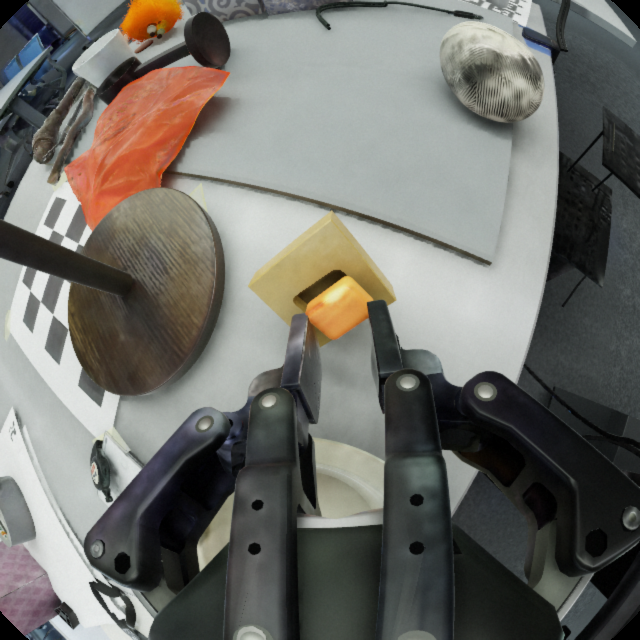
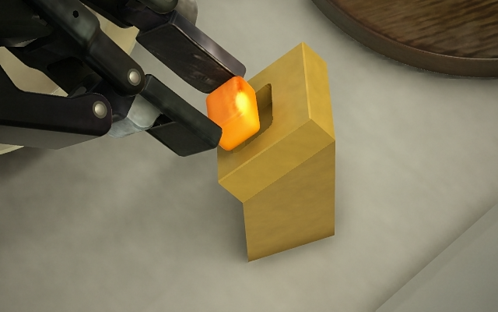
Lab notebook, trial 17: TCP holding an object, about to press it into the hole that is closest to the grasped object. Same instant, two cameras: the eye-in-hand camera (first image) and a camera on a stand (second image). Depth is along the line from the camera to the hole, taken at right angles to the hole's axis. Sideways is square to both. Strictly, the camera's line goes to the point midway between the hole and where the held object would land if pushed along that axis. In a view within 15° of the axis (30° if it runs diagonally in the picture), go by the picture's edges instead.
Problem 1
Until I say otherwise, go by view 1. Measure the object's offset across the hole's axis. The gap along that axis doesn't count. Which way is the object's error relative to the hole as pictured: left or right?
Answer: Right

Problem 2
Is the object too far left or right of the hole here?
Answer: right

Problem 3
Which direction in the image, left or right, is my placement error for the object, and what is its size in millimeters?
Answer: Right, 3.9 mm

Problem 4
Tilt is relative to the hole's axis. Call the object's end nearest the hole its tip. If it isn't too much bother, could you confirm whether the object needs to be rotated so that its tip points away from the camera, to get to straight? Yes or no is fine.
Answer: No

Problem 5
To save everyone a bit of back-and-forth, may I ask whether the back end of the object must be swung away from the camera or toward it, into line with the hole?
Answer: Away

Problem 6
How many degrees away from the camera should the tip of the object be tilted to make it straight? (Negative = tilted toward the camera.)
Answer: -9.1°

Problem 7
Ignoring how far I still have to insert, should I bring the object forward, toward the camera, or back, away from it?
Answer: I should bring it back.

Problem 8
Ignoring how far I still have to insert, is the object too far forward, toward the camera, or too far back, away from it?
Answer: It's too far forward.

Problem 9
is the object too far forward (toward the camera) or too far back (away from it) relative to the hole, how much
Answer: too far forward, 1.0 mm

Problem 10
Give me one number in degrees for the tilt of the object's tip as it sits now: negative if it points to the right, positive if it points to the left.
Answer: +2.6°

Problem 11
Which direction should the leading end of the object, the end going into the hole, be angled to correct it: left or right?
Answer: right
